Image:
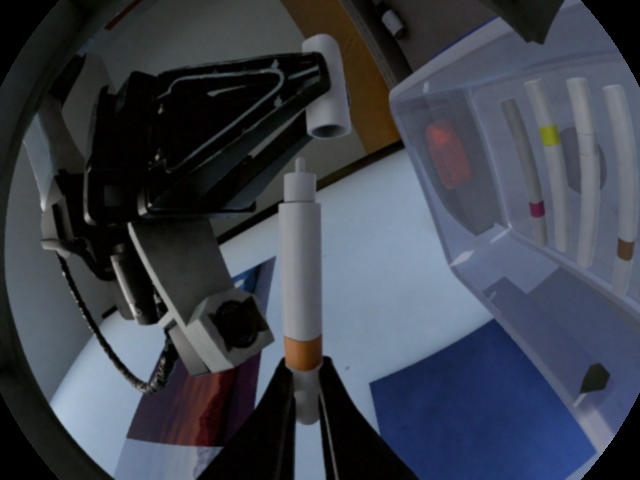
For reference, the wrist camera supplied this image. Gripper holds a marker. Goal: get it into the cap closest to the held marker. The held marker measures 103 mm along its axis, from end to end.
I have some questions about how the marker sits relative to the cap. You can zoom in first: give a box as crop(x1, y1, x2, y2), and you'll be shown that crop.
crop(220, 60, 440, 280)
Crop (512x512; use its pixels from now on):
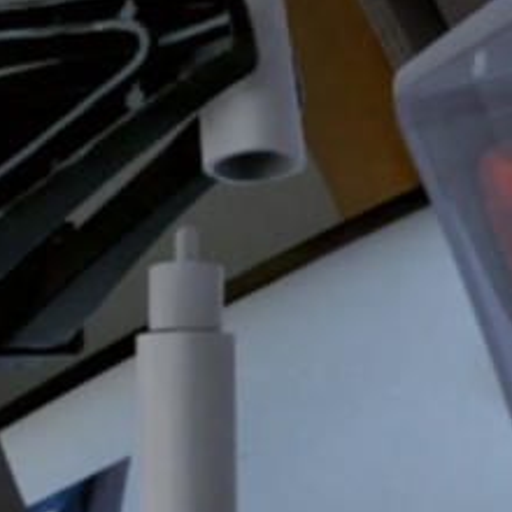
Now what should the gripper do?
Swing the marker's rear end 4 deg right, pivoting on its leading end. Shift the marker 10 mm right and 6 mm towards the camera. Then push it straight in.
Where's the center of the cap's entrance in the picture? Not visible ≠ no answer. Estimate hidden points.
[254, 166]
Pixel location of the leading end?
[186, 226]
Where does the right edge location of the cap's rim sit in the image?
[296, 164]
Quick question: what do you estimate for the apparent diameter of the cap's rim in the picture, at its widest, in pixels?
83 px
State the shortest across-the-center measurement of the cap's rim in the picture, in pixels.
29 px
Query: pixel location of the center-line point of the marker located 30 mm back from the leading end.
[188, 437]
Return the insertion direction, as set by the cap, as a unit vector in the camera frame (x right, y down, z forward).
[-0.08, -0.99, -0.07]
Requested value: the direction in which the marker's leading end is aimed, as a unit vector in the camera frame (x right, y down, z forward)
[-0.01, -1.00, -0.08]
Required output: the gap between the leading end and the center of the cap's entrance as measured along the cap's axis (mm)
6 mm
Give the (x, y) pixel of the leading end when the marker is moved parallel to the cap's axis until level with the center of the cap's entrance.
[183, 188]
